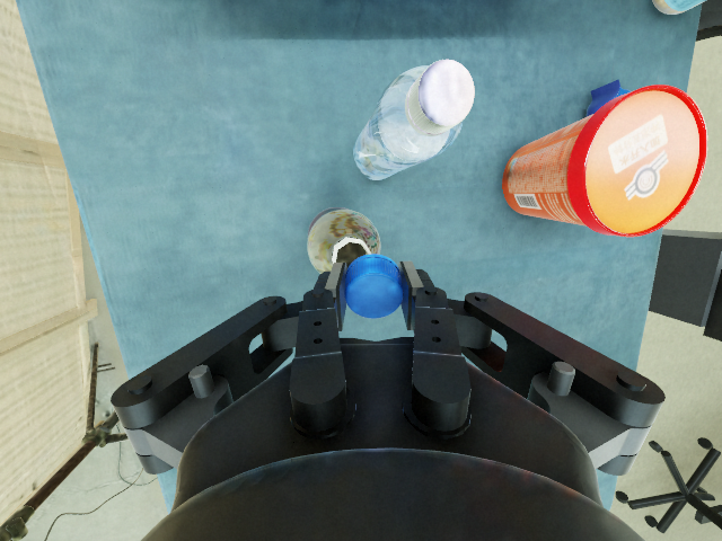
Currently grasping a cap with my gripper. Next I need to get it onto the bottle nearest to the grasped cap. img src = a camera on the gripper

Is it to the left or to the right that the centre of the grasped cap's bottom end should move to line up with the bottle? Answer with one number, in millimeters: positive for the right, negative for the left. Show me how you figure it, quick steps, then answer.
Leading end at (372, 277), bottle at (352, 259)
Gap along the axis ≈ 23.2 mm
Pushed straight on, it lands at (365, 269)
Its miss has a component of 13.0 px to the right
Scale that way ≈ 1.57 px/mm
Offset = 13.0 / 1.57 = 8.3 mm
Answer: -8.3
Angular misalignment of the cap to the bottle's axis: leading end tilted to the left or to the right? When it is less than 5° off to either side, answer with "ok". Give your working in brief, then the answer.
Leading end at (372, 277)
10 mm back along its center line: (373, 288)
If it were straight, that would be at (376, 282)
The difference has a component of 2.8 px to the left
At about 1.88 px/mm, that's 2.8 / 1.88 = 1.5 mm
Its rear end leans asin(1.5 / 10) = 9° that way, so its leading end points to the right
Answer: Right
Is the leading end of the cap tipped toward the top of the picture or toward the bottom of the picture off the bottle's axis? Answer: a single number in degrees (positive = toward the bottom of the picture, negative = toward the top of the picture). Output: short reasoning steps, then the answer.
Leading end at (372, 277)
10 mm back along its center line: (373, 288)
If it were straight, that would be at (376, 282)
The difference has a component of 6.0 px toward the bottom of the picture
At about 1.84 px/mm, that's 6.0 / 1.84 = 3.3 mm
Its rear end leans asin(3.3 / 10) = 19° that way, so its leading end points toward the top of the picture
Answer: -19
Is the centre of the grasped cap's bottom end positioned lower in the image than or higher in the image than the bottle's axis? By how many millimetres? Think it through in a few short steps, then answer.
Leading end at (372, 277), bottle at (352, 259)
Gap along the axis ≈ 23.2 mm
Pushed straight on, it lands at (365, 269)
Its miss has a component of 10.1 px toward the bottom of the picture
Scale that way ≈ 1.55 px/mm
Offset = 10.1 / 1.55 = 6.5 mm
Answer: 6.5 mm lower
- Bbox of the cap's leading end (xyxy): [345, 253, 400, 299]
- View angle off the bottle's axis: 13°
